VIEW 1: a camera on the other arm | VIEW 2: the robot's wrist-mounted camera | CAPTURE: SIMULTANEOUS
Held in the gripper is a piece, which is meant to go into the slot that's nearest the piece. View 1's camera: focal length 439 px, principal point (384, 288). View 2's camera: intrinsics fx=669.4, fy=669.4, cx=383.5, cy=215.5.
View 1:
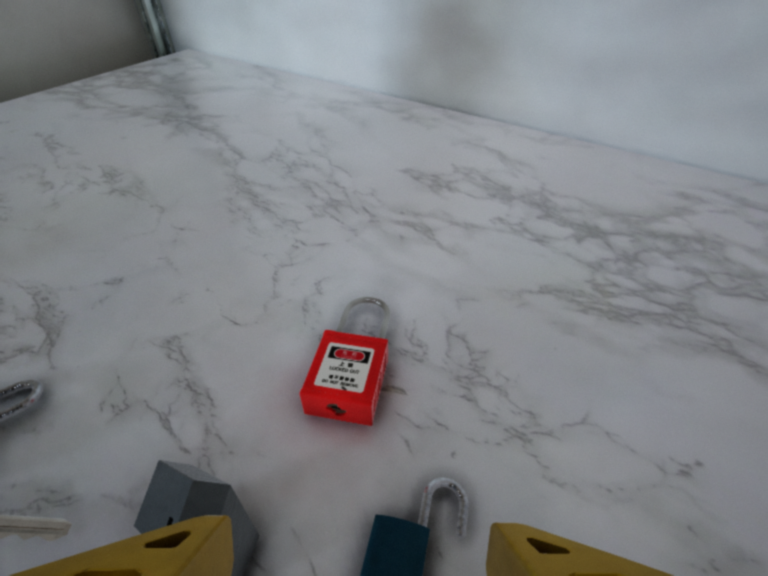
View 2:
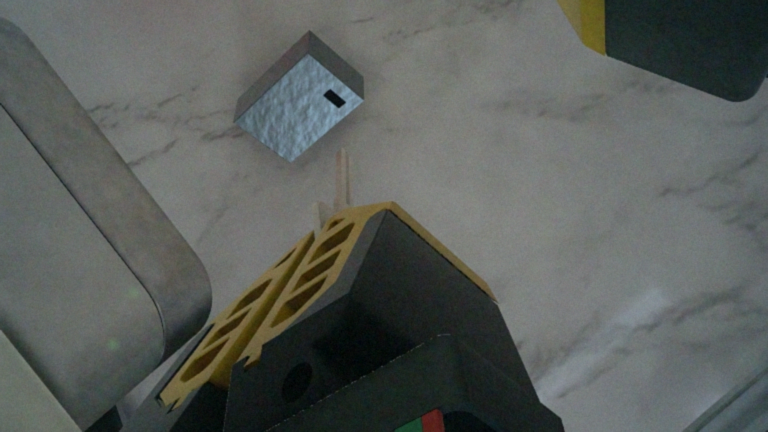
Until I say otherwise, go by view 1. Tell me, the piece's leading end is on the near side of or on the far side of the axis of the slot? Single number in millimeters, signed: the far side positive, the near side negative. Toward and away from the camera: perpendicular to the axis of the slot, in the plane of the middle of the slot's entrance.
-3.7
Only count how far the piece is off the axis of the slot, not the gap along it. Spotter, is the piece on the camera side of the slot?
Yes
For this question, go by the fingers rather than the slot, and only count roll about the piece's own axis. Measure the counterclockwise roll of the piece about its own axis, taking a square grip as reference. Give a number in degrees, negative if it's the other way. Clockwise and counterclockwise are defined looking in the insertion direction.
-5.4
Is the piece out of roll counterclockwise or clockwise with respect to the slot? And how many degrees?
Clockwise, 8.9°
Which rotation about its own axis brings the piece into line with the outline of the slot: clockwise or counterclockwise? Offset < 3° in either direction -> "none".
Counterclockwise
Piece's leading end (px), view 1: (69, 529)
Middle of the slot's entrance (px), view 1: (167, 529)
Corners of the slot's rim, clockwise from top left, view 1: (169, 516), (173, 519), (165, 542), (161, 539)
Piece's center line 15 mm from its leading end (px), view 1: (7, 526)
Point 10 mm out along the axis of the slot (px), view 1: (137, 527)
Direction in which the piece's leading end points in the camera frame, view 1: [0.67, 0.39, 0.63]
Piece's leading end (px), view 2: (343, 151)
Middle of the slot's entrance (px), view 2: (334, 98)
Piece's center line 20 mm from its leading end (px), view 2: (344, 197)
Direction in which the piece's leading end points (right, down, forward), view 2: [-0.06, -0.68, 0.74]
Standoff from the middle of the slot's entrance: 30.5 mm
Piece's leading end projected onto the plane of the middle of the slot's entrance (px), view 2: (343, 92)
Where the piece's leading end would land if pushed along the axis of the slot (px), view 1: (171, 534)
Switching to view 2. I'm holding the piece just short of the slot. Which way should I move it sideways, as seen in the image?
Left.
